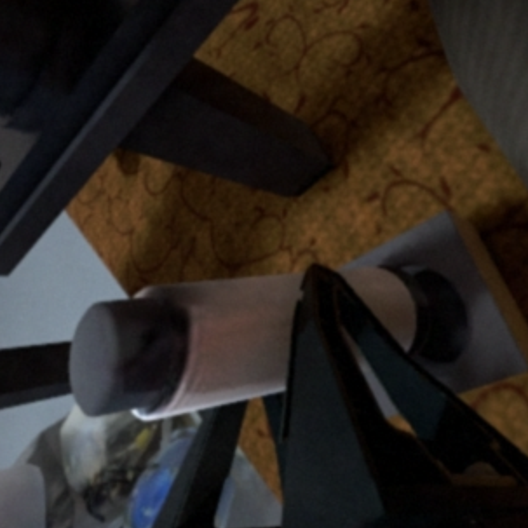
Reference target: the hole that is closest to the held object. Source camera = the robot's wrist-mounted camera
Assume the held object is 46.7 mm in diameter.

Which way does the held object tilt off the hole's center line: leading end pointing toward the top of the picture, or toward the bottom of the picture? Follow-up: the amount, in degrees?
0°

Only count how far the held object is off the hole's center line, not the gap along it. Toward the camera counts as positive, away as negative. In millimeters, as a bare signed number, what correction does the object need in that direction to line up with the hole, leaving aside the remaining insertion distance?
13.6

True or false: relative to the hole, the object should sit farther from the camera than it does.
False

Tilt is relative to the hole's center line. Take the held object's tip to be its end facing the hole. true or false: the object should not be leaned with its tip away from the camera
false
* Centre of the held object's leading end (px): (384, 314)
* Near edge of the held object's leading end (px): (429, 305)
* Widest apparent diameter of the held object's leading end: 103 px
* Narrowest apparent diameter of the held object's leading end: 85 px
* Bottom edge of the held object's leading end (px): (394, 367)
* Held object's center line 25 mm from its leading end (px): (355, 319)
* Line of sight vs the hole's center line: 22°
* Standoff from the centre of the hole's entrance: 2.1 mm
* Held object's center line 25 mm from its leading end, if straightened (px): (358, 318)
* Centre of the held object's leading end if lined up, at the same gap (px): (412, 319)
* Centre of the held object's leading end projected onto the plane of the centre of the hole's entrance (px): (385, 314)
